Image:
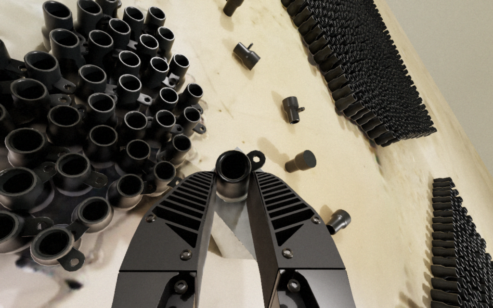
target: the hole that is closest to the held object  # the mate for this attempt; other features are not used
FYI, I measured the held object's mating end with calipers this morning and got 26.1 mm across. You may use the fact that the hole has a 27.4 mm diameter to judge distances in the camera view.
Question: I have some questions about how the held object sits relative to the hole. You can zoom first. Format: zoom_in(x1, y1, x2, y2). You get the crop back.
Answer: zoom_in(170, 140, 270, 240)
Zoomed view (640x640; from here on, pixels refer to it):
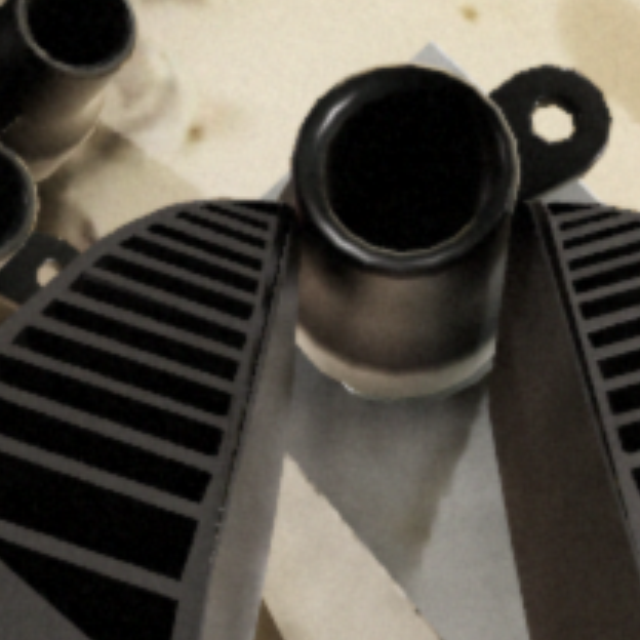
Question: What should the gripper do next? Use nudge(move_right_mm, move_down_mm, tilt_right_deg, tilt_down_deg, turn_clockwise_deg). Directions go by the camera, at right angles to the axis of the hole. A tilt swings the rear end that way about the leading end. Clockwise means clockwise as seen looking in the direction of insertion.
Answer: nudge(0.2, -0.6, -14, -3, 0)
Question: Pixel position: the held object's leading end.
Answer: [400, 275]
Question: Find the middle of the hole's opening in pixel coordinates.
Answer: [411, 279]
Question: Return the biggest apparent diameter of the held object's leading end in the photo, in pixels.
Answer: 244 px
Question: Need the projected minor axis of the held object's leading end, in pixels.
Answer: 237 px
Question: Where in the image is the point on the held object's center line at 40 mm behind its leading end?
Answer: [405, 169]
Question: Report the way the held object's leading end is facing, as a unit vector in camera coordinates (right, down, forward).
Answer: [-0.07, 0.34, 0.94]
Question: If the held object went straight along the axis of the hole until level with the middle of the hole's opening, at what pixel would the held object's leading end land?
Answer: [408, 284]
